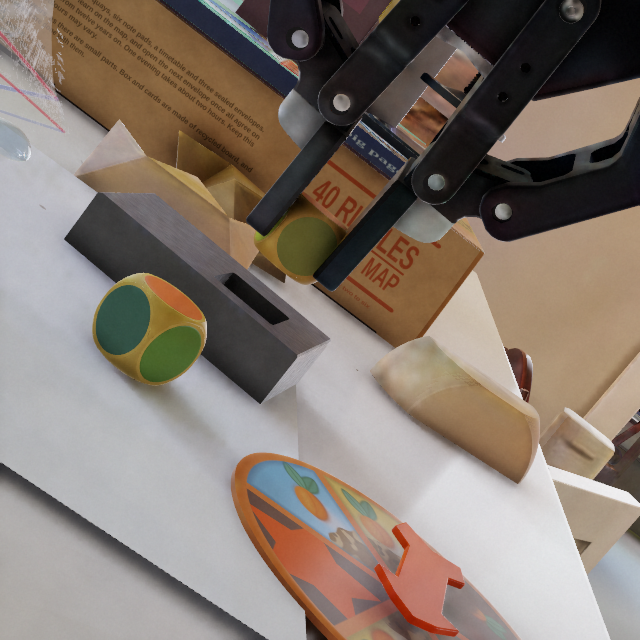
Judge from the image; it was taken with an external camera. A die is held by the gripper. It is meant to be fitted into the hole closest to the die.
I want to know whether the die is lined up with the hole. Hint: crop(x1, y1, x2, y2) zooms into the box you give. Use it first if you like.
crop(160, 190, 340, 370)
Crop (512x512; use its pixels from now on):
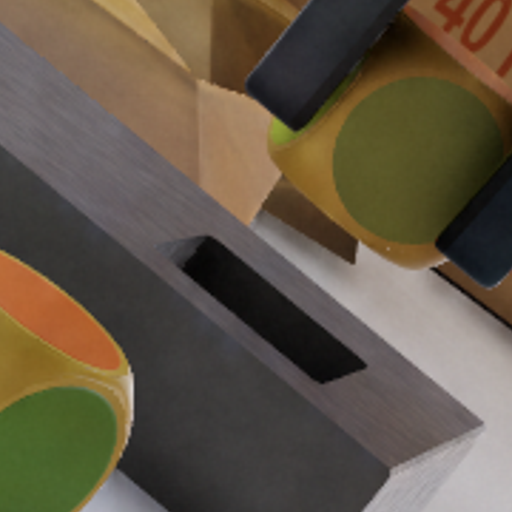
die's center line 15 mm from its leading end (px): [437, 91]
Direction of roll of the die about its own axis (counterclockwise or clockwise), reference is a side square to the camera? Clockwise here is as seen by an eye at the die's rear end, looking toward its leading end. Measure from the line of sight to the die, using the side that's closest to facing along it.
counterclockwise
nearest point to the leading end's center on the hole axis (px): [338, 209]
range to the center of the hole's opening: 38.7 cm
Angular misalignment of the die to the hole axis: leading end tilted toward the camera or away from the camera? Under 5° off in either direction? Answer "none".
none
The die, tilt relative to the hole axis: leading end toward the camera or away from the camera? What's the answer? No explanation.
toward
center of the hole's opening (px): [263, 307]
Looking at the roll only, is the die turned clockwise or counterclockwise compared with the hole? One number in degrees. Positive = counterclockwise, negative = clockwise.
26
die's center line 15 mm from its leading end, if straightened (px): [432, 88]
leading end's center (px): [338, 209]
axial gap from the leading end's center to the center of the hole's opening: 12.3 mm
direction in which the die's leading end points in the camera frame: [-0.64, 0.75, 0.15]
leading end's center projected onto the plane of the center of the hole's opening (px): [263, 307]
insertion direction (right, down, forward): [-0.61, 0.77, 0.20]
